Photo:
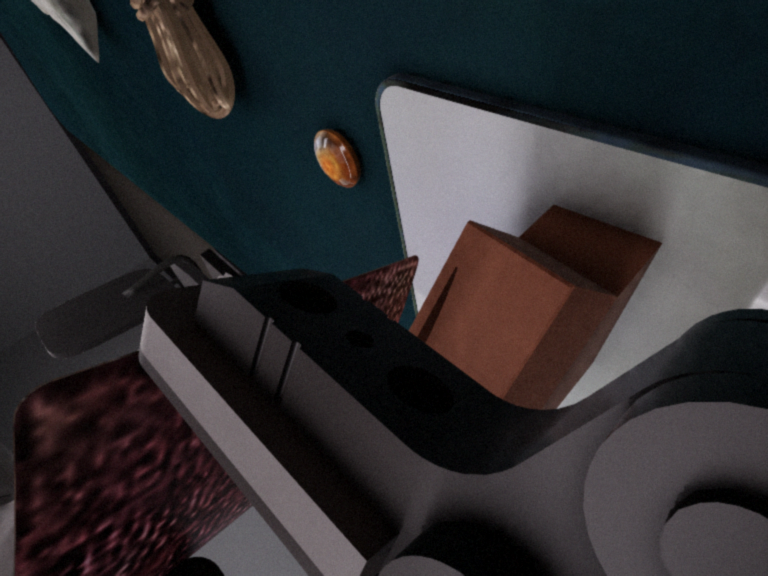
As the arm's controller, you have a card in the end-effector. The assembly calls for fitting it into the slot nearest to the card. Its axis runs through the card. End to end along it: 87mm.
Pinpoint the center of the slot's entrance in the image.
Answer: (410, 359)
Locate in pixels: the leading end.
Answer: (384, 348)
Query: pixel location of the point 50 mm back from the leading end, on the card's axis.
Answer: (247, 436)
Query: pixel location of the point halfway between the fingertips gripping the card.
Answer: (186, 487)
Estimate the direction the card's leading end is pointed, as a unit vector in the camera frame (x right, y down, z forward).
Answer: [0.49, -0.21, 0.85]
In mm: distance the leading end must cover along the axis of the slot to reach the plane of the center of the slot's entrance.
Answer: 9.9 mm
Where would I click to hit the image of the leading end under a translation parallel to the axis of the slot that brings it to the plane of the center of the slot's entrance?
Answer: (408, 349)
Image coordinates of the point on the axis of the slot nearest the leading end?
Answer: (385, 359)
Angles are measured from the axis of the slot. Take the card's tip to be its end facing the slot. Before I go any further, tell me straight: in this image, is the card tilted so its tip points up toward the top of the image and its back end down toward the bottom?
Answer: Yes
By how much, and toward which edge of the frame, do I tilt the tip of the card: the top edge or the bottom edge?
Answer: 19° toward the bottom edge
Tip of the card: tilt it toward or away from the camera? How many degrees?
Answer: Toward, 14°
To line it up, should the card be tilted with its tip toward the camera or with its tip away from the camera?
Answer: Tilt it 14° with its tip toward the camera.
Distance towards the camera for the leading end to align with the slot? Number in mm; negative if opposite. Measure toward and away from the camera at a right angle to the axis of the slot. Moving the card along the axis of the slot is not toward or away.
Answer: 0.6
